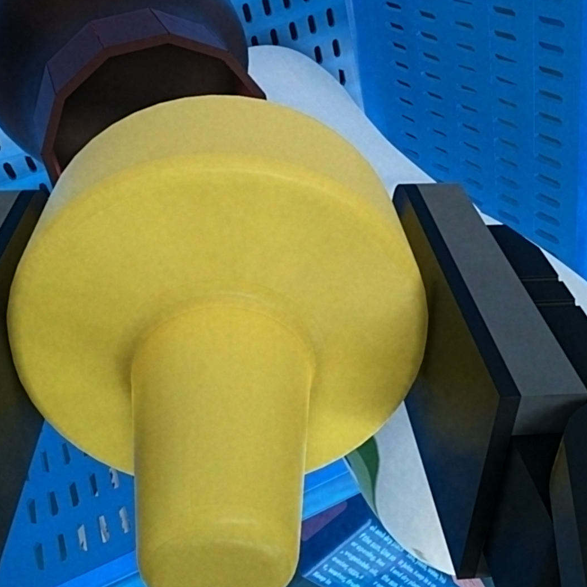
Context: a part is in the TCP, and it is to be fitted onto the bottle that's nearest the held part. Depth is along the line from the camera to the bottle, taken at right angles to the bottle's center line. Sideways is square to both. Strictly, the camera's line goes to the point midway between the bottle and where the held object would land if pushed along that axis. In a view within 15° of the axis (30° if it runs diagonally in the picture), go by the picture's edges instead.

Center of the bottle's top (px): (163, 150)
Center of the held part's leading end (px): (224, 264)
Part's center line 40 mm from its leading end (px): (218, 580)
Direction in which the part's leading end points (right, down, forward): [-0.07, -0.54, 0.84]
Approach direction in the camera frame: [-0.35, -0.52, 0.78]
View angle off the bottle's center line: 27°
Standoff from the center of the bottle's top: 0.0324 m
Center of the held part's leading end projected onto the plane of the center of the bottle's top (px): (163, 151)
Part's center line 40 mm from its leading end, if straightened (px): (379, 555)
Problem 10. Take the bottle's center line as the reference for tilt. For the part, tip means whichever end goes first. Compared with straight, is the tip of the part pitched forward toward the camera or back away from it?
The tip is pitched back away from the camera.
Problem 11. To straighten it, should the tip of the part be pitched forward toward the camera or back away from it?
The tip should be pitched forward toward the camera.
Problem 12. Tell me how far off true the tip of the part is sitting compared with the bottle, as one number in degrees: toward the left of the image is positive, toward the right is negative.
-15°
